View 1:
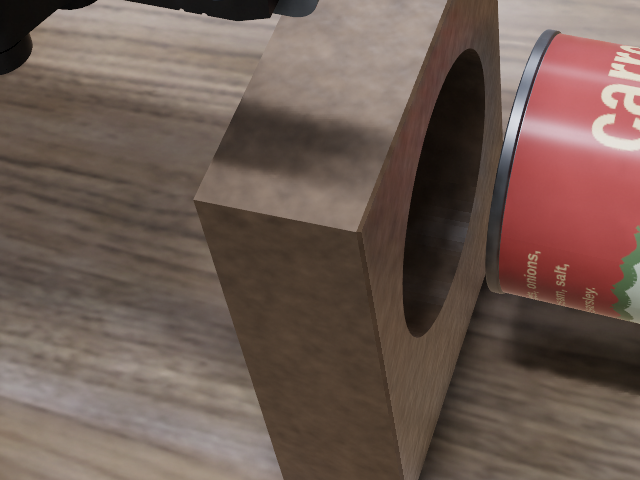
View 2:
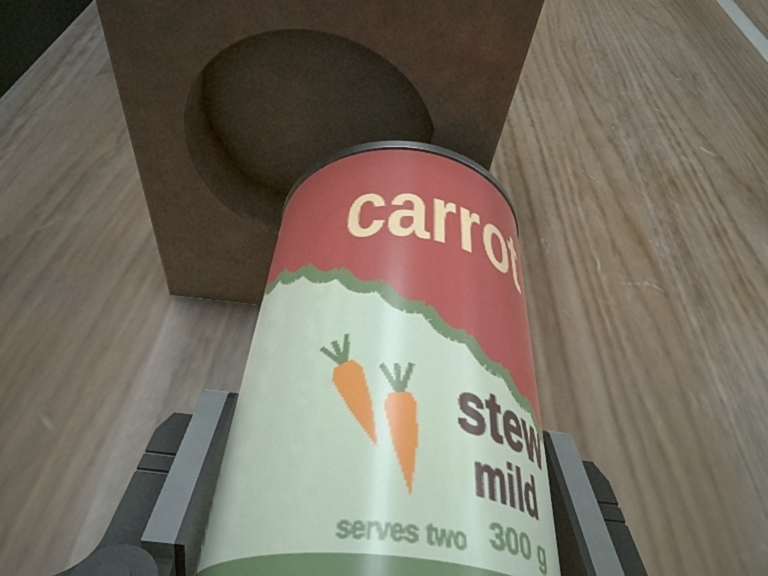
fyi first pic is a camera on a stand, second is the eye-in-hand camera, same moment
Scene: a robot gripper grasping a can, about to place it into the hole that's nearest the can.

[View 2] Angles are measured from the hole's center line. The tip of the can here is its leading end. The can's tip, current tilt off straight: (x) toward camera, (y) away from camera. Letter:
x
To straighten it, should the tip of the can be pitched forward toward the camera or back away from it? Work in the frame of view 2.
The tip should be pitched back away from the camera.
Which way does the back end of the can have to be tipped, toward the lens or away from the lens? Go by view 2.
Toward the lens
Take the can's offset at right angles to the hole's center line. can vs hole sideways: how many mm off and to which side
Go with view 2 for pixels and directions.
26.6 mm, right
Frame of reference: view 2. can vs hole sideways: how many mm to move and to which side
26.6 mm, left
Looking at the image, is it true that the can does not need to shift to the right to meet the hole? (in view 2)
Yes
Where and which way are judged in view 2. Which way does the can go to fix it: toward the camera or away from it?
Toward the camera, 16.8 mm.
